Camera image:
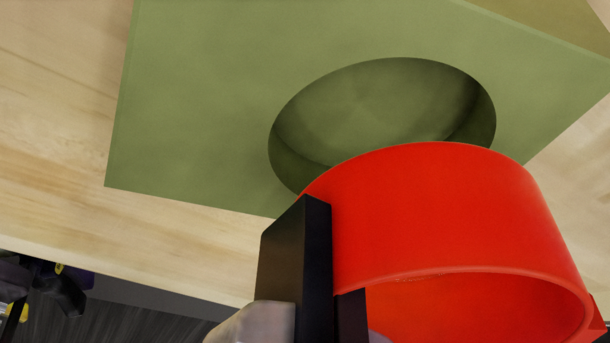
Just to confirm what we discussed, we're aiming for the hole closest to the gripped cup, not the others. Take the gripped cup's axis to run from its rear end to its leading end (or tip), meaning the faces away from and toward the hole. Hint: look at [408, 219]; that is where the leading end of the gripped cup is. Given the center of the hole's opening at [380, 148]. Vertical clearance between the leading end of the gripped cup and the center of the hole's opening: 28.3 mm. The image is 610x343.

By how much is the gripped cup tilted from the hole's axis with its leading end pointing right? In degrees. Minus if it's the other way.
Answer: 1
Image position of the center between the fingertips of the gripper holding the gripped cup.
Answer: [311, 224]
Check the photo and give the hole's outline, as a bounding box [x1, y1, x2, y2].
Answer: [267, 57, 495, 211]
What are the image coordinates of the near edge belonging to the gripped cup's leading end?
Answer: [394, 140]
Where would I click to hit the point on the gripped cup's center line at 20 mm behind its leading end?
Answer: [420, 283]
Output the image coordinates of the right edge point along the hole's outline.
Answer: [496, 124]
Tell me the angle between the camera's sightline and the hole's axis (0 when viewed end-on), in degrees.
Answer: 50
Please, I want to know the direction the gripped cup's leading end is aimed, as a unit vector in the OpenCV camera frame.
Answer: [-0.02, -0.77, 0.63]
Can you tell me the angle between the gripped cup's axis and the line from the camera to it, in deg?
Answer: 57
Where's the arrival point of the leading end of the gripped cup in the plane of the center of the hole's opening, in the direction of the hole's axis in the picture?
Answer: [392, 146]
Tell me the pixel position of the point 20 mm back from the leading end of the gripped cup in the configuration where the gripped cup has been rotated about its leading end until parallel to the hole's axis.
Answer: [421, 283]
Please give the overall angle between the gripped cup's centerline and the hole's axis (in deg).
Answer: 1
